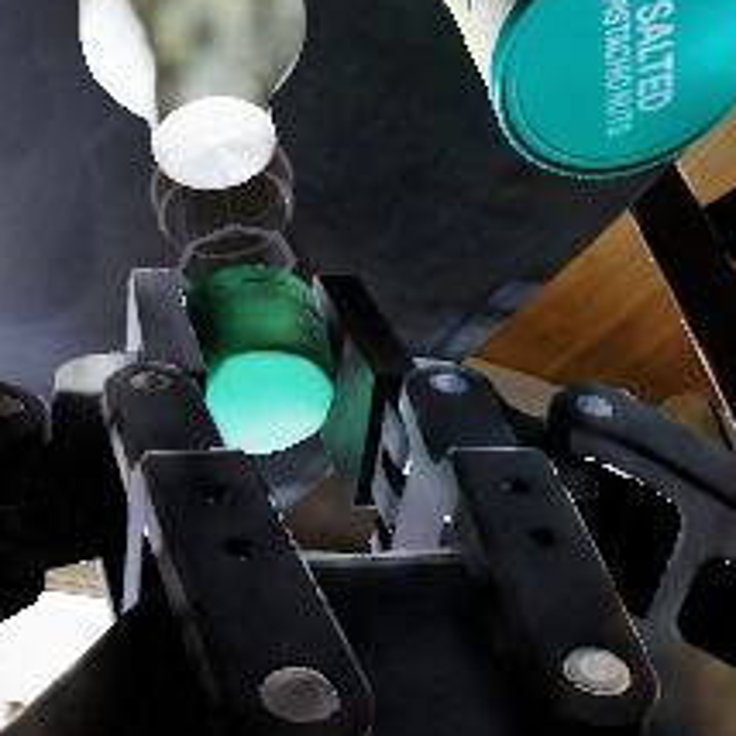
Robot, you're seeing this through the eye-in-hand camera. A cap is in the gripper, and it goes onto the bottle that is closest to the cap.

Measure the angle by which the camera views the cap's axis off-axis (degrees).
44
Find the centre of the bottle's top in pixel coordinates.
(234, 267)
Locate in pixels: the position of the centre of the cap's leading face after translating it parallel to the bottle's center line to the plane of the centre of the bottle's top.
(236, 276)
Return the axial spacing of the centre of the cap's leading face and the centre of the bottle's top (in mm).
10.1
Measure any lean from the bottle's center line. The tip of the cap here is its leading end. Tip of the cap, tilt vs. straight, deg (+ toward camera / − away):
-8°
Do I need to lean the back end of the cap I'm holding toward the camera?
No.
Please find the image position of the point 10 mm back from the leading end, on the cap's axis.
(251, 368)
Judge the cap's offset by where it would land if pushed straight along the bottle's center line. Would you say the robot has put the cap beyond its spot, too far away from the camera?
Yes
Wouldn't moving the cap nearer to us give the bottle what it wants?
Yes
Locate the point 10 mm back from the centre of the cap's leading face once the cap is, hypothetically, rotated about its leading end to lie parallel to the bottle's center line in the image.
(251, 374)
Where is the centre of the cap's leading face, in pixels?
(244, 324)
